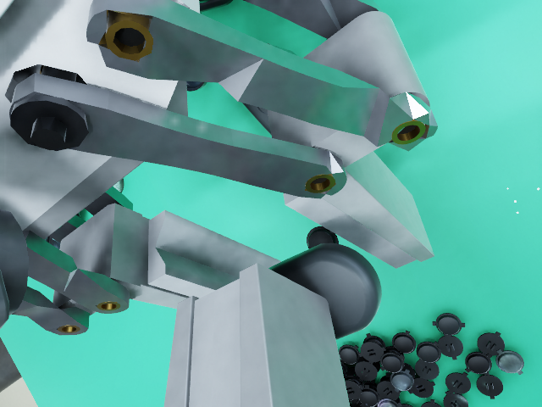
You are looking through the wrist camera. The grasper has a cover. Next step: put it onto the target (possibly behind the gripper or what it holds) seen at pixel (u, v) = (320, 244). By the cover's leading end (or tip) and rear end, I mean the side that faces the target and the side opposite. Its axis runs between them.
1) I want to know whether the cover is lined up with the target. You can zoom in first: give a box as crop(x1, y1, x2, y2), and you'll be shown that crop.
crop(130, 97, 440, 407)
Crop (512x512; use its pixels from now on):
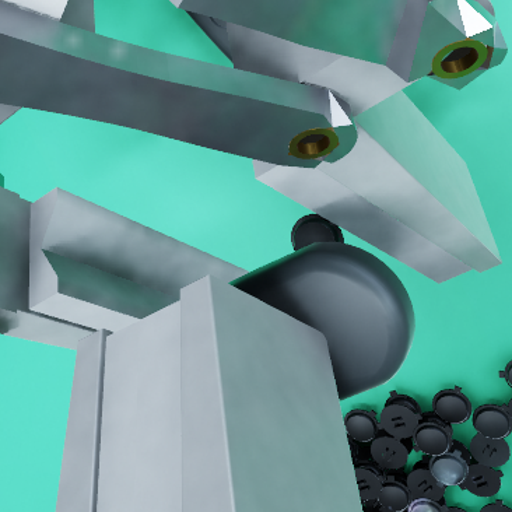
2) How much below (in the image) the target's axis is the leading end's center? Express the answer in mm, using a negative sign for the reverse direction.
-5.4
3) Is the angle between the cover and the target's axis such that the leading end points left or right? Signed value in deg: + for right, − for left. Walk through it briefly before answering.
Leading end at (268, 343)
10 mm back along its center line: (239, 377)
If it were straight, that would be at (242, 378)
The difference has a component of 2.6 px left
At about 7.15 px/mm, that's 2.6 / 7.15 = 0.4 mm
Its rear end leans asin(0.4 / 10) = 2° that way, so its leading end points right
Answer: 2
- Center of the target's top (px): (313, 243)
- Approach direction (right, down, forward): [0.39, -0.28, 0.88]
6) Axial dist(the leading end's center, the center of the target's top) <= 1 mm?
No
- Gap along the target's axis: 51.0 mm
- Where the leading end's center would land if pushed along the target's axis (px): (355, 224)
